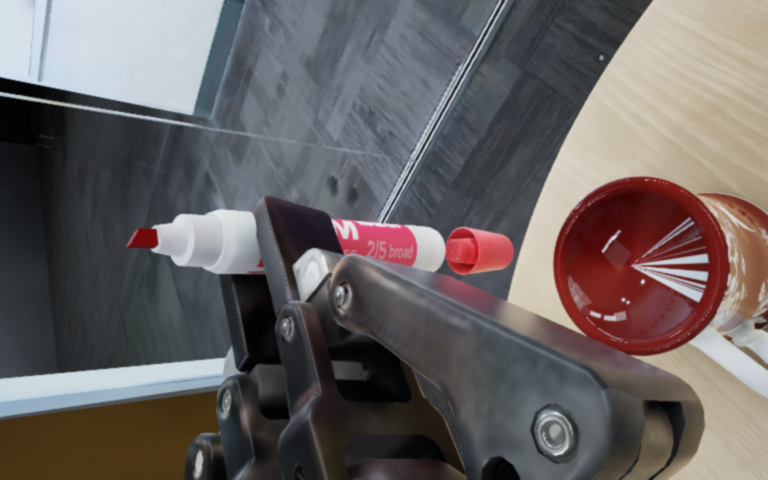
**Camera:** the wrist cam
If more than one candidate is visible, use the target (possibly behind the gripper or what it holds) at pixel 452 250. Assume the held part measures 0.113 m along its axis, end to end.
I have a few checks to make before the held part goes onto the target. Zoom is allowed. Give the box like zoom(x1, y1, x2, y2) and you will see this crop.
zoom(340, 190, 500, 350)
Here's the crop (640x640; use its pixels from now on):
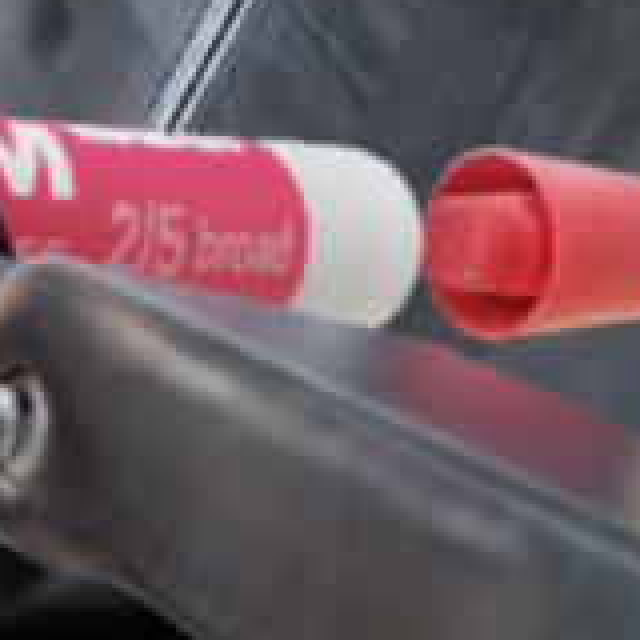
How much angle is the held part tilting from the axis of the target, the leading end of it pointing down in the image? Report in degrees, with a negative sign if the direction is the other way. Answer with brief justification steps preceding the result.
Leading end at [347, 243]
30 mm back along its center line: [136, 233]
If it were straight, that would be at [91, 234]
The difference has a component of 2.4 px up in the image
At about 11.56 px/mm, that's 2.4 / 11.56 = 0.2 mm
Its rear end leans asin(0.2 / 30) = 0° that way
So: 0
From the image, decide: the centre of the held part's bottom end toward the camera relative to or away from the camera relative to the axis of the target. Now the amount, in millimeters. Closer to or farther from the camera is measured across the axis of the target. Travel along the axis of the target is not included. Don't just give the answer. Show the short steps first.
Leading end at [347, 243], target at [448, 242]
Gap along the axis ≈ 10.1 mm
Pushed straight on, it lands at [423, 245]
Its miss has a component of 24.1 px away from the camera
Scale that way ≈ 7.15 px/mm
Offset = 24.1 / 7.15 = 3.4 mm
So: away, 3.4 mm
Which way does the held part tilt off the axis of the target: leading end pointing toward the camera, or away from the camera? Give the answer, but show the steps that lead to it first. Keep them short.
Leading end at [347, 243]
30 mm back along its center line: [136, 233]
If it were straight, that would be at [91, 234]
The difference has a component of 39.1 px toward the camera
At about 6.74 px/mm, that's 39.1 / 6.74 = 5.8 mm
Its rear end leans asin(5.8 / 30) = 11° that way, so its leading end points away from the camera
So: away
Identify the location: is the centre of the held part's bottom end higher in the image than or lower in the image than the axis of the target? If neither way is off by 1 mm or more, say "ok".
ok
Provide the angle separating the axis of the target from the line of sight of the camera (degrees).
45°
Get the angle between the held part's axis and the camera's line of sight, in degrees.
37°
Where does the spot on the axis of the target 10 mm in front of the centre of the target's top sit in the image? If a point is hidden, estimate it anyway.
[372, 240]
